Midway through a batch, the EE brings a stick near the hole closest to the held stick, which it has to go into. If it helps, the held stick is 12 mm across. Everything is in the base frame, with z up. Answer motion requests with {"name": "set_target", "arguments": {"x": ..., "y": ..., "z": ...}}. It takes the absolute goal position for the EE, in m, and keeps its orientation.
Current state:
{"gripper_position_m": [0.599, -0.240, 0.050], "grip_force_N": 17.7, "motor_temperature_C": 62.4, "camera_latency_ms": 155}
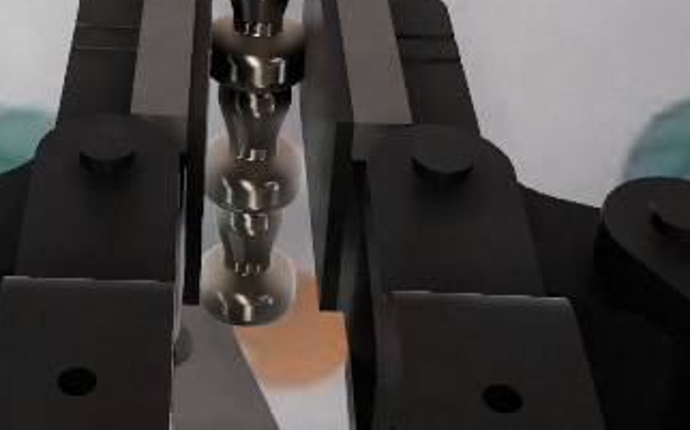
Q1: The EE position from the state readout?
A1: [0.599, -0.240, 0.050]
